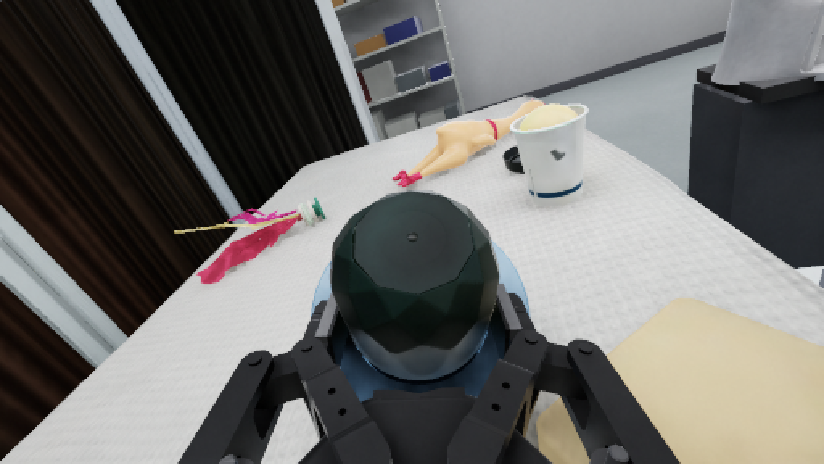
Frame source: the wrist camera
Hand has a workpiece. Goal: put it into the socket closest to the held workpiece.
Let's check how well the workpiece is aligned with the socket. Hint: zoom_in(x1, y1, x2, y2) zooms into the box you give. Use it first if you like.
zoom_in(260, 164, 560, 464)
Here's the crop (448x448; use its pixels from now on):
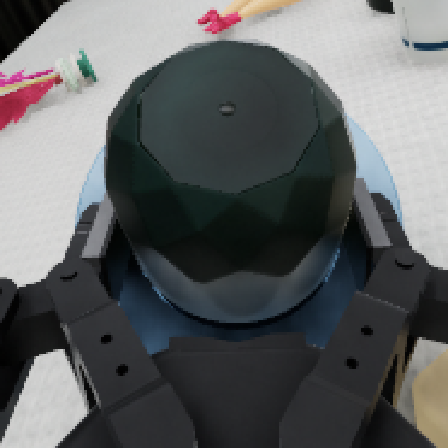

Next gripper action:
Swing the workpiece's tail end 5.9° toward the viewer, pivoting on its leading end. Shift the workpiece 0.8 mm toward the viewer. Then guide it straight in.

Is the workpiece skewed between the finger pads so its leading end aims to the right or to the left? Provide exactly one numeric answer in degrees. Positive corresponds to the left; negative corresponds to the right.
-0.5
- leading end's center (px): (235, 209)
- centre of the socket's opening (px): (236, 214)
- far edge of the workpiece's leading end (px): (224, 119)
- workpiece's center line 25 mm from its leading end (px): (232, 179)
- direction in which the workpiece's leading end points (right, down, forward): [0.05, 0.55, 0.83]
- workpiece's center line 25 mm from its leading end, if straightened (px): (232, 186)
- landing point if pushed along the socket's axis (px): (236, 212)
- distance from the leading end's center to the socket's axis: 0.8 mm
